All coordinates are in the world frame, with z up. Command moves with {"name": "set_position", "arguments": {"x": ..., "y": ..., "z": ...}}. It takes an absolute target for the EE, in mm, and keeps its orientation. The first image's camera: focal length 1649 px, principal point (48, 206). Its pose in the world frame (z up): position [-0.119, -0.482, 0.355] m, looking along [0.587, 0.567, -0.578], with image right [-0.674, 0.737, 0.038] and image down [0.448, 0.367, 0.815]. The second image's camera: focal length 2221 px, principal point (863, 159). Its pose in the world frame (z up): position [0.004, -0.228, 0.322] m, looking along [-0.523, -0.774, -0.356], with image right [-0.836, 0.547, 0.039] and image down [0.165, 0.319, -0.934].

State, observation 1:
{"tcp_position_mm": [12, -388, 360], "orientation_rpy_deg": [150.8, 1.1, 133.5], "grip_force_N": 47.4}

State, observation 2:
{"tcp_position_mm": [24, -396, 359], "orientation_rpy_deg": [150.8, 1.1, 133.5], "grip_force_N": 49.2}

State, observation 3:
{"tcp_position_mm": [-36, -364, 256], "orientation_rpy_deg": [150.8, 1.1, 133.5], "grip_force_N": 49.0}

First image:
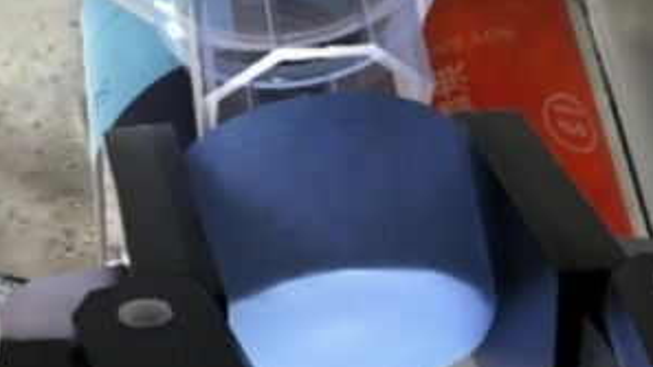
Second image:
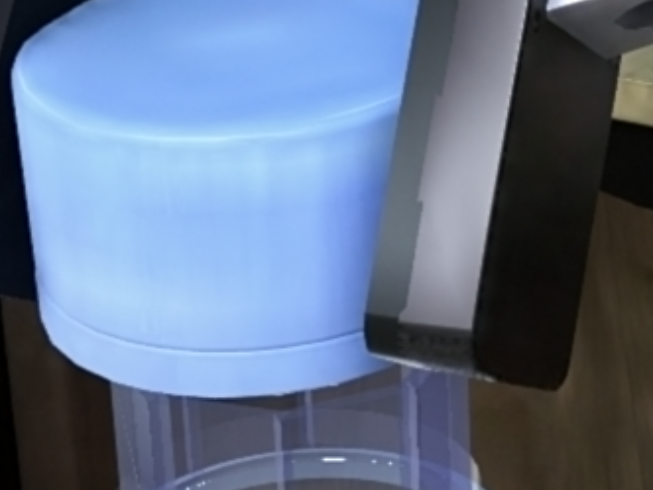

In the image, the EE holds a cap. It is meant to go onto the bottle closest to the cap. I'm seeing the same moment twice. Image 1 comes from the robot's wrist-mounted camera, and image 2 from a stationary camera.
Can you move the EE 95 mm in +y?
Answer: {"name": "set_position", "arguments": {"x": -36, "y": -269, "z": 256}}
